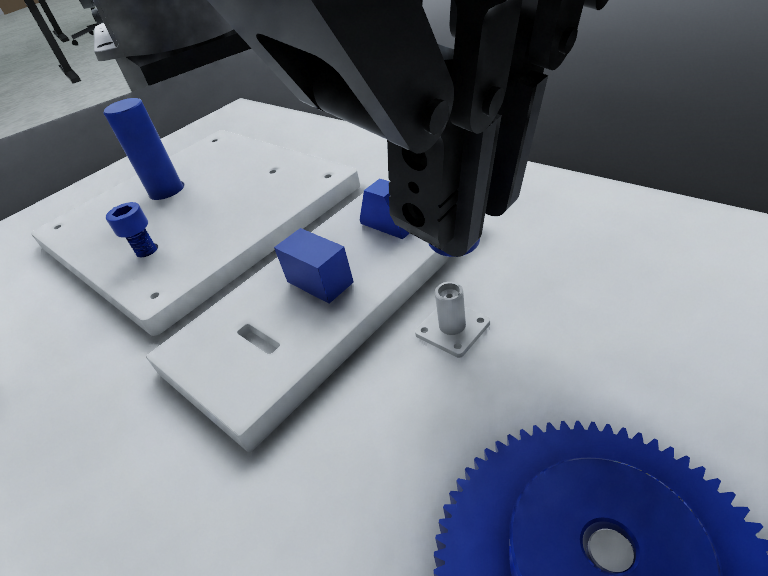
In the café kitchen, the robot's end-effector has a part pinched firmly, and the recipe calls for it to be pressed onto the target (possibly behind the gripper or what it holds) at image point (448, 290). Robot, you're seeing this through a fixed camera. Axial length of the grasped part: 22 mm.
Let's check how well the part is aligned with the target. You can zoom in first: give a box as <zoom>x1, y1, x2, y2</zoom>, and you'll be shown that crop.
<zoom>410, 190, 530, 310</zoom>
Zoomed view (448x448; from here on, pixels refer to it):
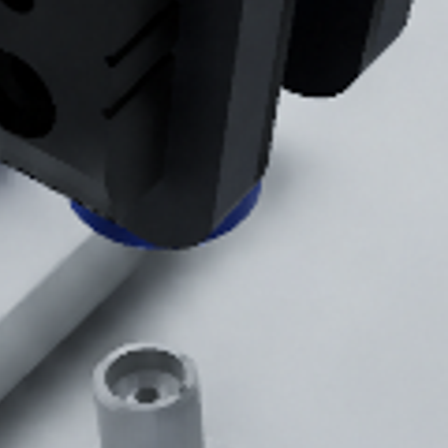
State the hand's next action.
Swing the part's top 3° left and 4° away from the camera, pivoting on its lower end. Move the part 2.7 mm left and 6.3 mm towards the camera. Then guide it straight on.
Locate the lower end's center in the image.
[163, 188]
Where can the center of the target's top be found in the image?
[144, 375]
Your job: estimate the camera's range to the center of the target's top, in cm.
14.7 cm
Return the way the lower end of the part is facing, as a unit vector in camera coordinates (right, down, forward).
[0.11, 0.68, 0.72]
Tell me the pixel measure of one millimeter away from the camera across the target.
8.7
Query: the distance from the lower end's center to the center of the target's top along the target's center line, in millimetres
13.2
